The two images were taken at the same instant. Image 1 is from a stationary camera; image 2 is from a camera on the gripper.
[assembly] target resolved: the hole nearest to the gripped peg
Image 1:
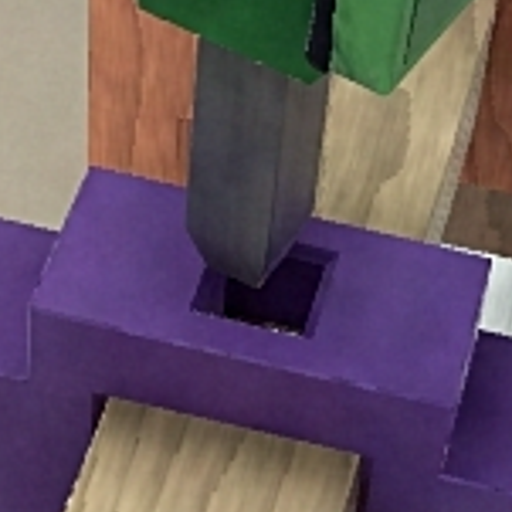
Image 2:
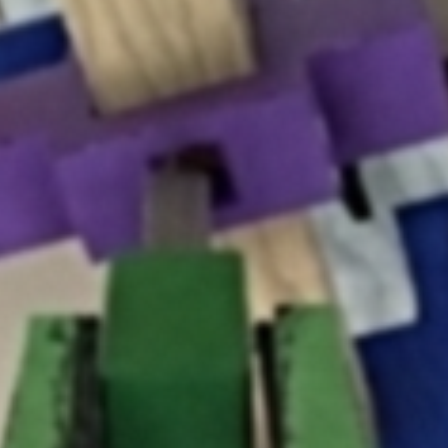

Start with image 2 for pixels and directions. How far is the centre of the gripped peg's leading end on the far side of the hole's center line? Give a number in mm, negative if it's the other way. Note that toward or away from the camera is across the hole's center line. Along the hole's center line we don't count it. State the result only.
0.0
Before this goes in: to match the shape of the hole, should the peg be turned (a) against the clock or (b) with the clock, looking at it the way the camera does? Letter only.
a
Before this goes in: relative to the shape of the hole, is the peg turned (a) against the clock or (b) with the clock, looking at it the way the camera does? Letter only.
b
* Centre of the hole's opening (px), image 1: (265,280)
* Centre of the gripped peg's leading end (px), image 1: (245,260)
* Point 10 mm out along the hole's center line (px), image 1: (274,195)
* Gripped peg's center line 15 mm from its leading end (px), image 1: (258,129)
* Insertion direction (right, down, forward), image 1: [-0.12, 0.64, 0.76]
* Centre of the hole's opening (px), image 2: (195,179)
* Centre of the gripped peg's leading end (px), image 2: (179,183)
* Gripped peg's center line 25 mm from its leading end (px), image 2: (178,287)
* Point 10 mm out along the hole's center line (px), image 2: (195,218)
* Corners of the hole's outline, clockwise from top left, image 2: (151,159), (218,141), (238,199), (172,217)
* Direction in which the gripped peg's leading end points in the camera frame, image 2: [-0.03, -0.50, 0.87]
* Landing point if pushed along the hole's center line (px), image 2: (179,179)
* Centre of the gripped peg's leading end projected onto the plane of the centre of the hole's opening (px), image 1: (244,270)
